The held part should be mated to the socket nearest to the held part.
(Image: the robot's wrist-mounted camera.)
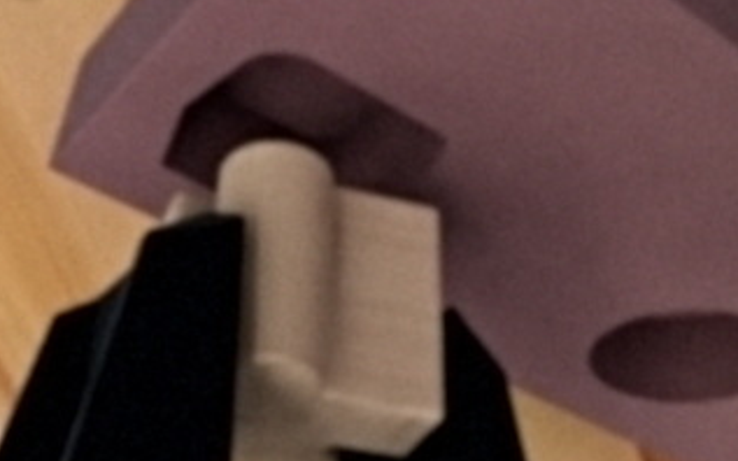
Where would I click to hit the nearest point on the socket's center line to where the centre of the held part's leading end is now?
(288, 218)
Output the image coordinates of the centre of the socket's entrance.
(298, 152)
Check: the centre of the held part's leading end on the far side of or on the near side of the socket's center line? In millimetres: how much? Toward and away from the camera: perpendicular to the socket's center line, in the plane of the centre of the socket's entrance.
far side, 1.6 mm
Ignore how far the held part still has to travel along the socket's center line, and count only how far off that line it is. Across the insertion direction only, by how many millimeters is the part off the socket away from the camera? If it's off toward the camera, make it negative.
+1.6 mm
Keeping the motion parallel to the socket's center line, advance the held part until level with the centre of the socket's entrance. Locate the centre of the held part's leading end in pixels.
(300, 161)
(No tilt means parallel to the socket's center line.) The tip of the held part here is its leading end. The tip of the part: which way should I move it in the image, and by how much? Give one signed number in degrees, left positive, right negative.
-4°
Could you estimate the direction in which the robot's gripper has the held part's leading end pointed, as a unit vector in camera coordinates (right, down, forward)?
[0.04, -0.84, 0.54]
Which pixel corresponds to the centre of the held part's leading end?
(290, 226)
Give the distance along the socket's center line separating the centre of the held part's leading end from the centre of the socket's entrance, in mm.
9.7 mm
